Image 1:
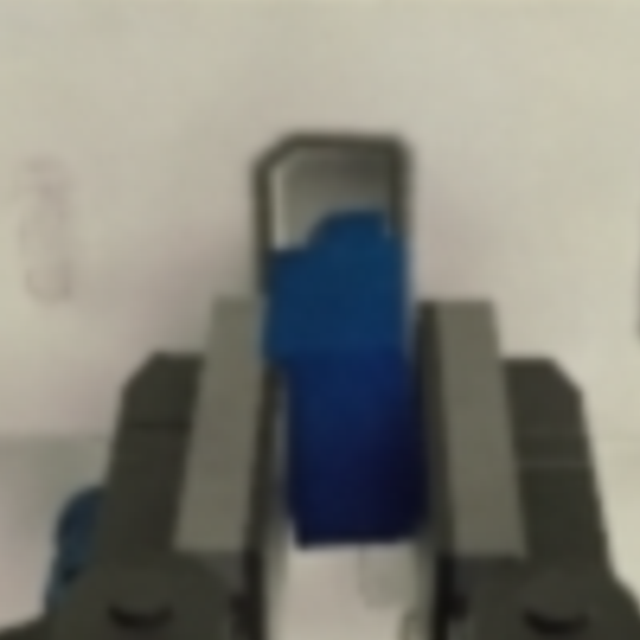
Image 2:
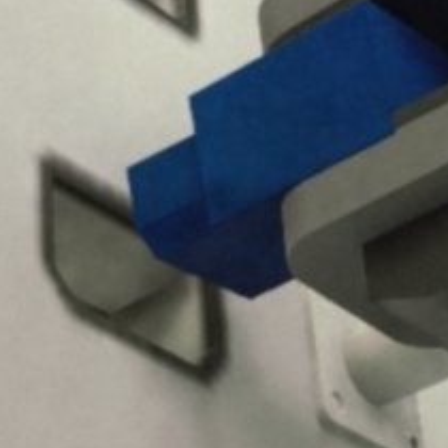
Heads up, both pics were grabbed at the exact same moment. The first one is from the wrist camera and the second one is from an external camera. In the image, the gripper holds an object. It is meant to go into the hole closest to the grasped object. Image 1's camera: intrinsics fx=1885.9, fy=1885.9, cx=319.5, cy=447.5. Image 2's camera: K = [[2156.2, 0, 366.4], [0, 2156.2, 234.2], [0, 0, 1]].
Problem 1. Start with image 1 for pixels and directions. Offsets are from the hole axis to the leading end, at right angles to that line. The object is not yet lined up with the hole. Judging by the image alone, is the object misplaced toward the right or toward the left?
Toward the right

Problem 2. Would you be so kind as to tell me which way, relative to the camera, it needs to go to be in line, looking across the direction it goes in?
Toward the camera

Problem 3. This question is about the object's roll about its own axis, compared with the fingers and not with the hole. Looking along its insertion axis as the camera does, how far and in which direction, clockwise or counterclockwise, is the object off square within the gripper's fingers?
It's 7° counterclockwise off square in the fingers.

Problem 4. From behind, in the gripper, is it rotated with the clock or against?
against

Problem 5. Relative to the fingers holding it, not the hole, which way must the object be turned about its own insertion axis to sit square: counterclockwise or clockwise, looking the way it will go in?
Clockwise

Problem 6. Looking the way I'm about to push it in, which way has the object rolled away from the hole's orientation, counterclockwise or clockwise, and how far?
Counterclockwise, 7°.

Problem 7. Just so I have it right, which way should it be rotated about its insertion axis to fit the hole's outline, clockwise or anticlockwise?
Clockwise

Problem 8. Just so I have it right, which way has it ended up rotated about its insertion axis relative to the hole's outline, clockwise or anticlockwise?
Anticlockwise
